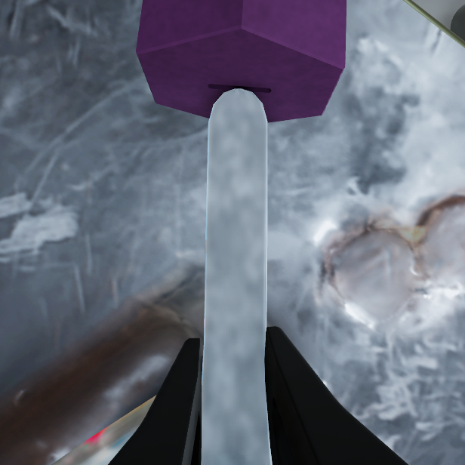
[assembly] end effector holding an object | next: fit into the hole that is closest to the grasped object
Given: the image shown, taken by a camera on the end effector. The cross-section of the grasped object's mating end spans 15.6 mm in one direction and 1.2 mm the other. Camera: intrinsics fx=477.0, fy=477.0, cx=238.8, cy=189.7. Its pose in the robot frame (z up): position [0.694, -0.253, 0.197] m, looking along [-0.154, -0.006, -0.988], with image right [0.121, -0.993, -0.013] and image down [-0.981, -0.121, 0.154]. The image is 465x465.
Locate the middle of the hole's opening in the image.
(239, 88)
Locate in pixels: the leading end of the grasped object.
(238, 89)
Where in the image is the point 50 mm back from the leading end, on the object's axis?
(235, 281)
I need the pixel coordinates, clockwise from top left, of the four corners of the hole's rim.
(207, 83), (272, 88), (271, 92), (207, 88)
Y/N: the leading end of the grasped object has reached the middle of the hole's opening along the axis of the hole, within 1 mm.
Yes
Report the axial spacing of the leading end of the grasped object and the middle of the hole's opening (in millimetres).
0.6 mm
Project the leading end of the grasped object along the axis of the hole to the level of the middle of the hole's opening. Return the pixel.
(238, 87)
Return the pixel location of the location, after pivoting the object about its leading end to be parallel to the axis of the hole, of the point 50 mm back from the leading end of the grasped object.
(223, 280)
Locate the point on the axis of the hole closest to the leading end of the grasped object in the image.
(239, 90)
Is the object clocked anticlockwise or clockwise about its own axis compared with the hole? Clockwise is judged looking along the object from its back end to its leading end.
Anticlockwise
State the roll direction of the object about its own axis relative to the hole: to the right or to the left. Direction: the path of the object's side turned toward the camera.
Left
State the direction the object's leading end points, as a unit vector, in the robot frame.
[0.94, 0.11, -0.33]
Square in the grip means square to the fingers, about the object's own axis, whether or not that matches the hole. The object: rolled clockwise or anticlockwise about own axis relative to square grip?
Anticlockwise
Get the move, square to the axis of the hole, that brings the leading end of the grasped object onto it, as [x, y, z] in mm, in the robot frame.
[-0.1, -0.3, -0.3]
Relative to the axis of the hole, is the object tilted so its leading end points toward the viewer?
Yes
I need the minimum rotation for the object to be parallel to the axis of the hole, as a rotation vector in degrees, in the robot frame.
[-1, 3, -3]
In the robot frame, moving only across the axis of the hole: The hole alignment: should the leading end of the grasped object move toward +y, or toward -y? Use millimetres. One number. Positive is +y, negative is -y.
-0.3
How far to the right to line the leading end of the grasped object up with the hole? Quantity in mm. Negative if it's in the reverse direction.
0.3
